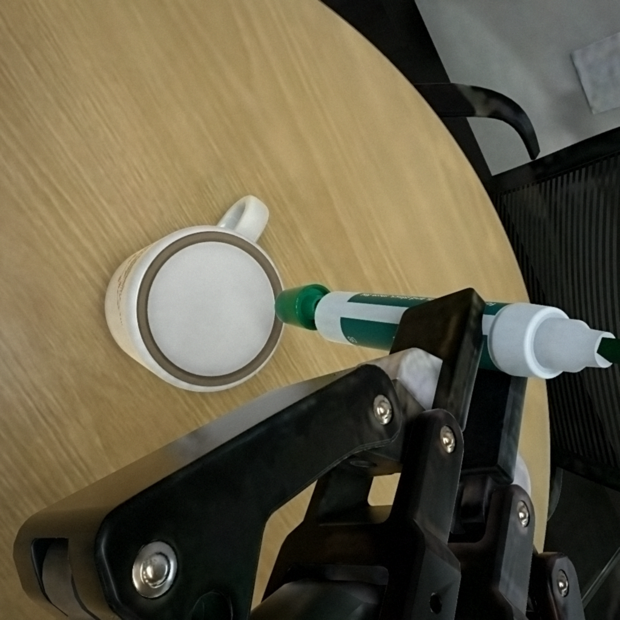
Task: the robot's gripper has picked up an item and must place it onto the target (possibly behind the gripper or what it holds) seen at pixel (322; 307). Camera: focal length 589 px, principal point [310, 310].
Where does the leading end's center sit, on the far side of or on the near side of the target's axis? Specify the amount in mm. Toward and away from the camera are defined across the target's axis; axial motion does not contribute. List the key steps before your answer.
Leading end at [335, 316], target at [322, 307]
Gap along the axis ≈ 21.2 mm
Pushed straight on, it lands at [307, 314]
Its miss has a component of 14.5 px to the near side
Scale that way ≈ 2.2 px/mm
Offset = 14.5 / 2.2 = 6.6 mm
Answer: 6.6 mm to the near side
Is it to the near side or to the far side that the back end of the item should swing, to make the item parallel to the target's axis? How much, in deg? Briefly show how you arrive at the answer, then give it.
Leading end at [335, 316]
50 mm back along its center line: [425, 327]
If it were straight, that would be at [427, 322]
The difference has a component of 1.9 px to the near side
At about 2.72 px/mm, that's 1.9 / 2.72 = 0.7 mm
Its back end leans asin(0.7 / 50) = 1° that way, so its leading end points to the far side
Answer: 1° to the far side
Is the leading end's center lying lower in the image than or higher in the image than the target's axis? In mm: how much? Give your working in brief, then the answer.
Leading end at [335, 316], target at [322, 307]
Gap along the axis ≈ 21.2 mm
Pushed straight on, it lands at [307, 314]
Its miss has a component of 7.8 px toward the bottom of the picture
Scale that way ≈ 2.54 px/mm
Offset = 7.8 / 2.54 = 3.1 mm
Answer: 3.1 mm lower
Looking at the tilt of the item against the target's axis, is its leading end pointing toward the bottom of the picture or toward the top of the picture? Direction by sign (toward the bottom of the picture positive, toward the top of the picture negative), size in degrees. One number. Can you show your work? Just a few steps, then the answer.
Leading end at [335, 316]
50 mm back along its center line: [425, 327]
If it were straight, that would be at [427, 322]
The difference has a component of 5.5 px toward the bottom of the picture
At about 3.5 px/mm, that's 5.5 / 3.5 = 1.6 mm
Its back end leans asin(1.6 / 50) = 2° that way, so its leading end points toward the top of the picture
Answer: -2
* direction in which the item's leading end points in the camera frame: [-0.47, -0.05, 0.88]
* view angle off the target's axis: 30°
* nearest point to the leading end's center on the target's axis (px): [351, 308]
